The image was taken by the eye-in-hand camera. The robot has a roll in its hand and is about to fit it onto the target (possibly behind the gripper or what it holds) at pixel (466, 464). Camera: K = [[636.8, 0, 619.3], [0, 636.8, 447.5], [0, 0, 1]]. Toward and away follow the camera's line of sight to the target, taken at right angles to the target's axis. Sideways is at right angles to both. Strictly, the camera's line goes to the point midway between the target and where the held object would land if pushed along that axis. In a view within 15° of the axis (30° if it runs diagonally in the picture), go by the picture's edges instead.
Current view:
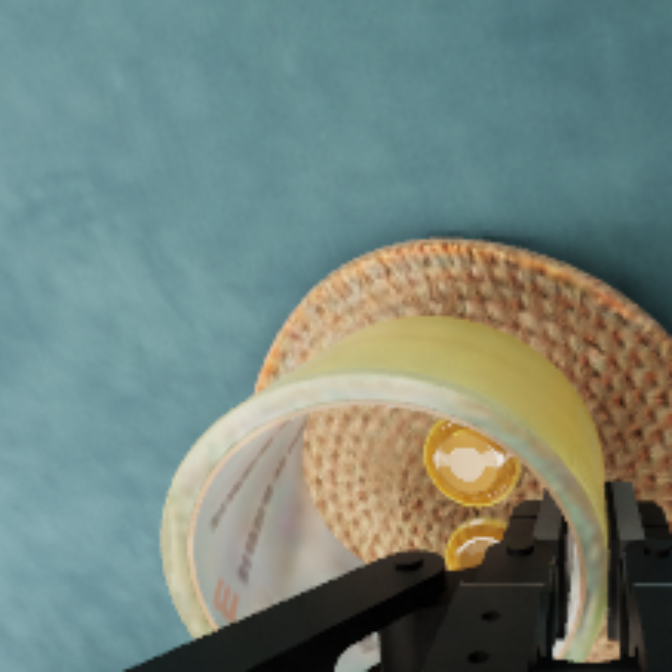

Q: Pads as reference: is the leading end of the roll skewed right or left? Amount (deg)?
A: 1° left

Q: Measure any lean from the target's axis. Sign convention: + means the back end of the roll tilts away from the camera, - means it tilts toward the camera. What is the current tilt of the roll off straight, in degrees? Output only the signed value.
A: -8

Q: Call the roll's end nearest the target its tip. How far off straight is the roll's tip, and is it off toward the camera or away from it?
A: 8°, away from the camera

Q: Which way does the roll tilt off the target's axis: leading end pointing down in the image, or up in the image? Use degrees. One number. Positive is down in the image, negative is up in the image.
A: -11

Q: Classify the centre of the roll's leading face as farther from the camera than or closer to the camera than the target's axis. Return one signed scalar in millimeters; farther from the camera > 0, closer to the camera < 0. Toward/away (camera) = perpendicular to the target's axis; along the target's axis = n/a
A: 1
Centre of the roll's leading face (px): (445, 474)
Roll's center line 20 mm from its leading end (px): (428, 508)
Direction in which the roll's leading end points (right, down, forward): [-0.05, -0.39, 0.92]
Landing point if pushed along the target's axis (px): (460, 461)
